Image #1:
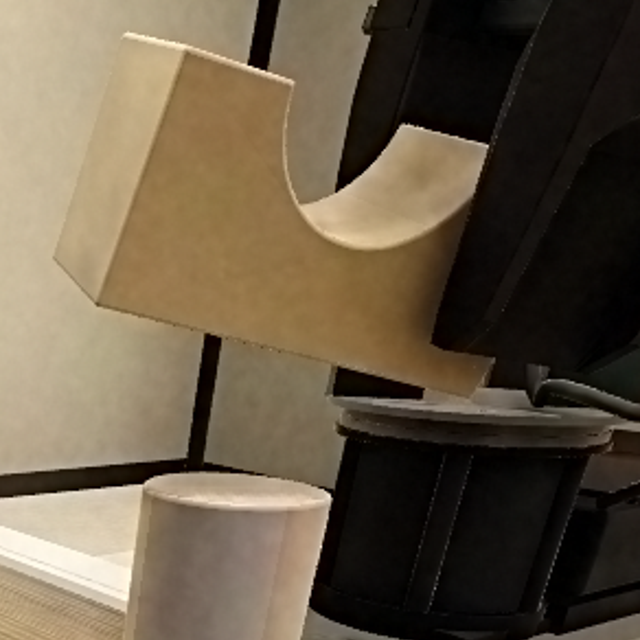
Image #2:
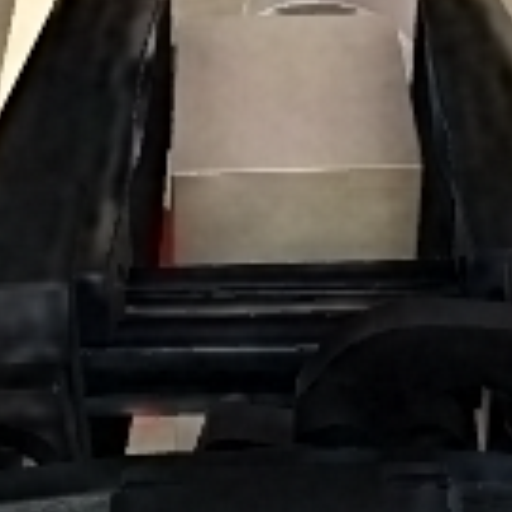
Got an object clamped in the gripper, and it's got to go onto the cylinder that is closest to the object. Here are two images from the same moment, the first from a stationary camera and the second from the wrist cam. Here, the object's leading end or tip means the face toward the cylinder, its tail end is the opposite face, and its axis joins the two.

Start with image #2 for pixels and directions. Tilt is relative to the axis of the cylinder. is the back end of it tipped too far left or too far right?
right
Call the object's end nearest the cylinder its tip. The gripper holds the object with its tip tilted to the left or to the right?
The tip is tilted to the left.
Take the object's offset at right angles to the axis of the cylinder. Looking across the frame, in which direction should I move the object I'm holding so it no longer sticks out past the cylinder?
To the right.
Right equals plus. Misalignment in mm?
-2.8 mm
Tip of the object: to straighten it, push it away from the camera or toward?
Toward
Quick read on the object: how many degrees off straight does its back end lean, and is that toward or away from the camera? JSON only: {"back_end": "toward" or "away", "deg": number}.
{"back_end": "toward", "deg": 13}
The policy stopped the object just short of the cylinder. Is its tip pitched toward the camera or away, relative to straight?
Its tip is pitched away from the camera.
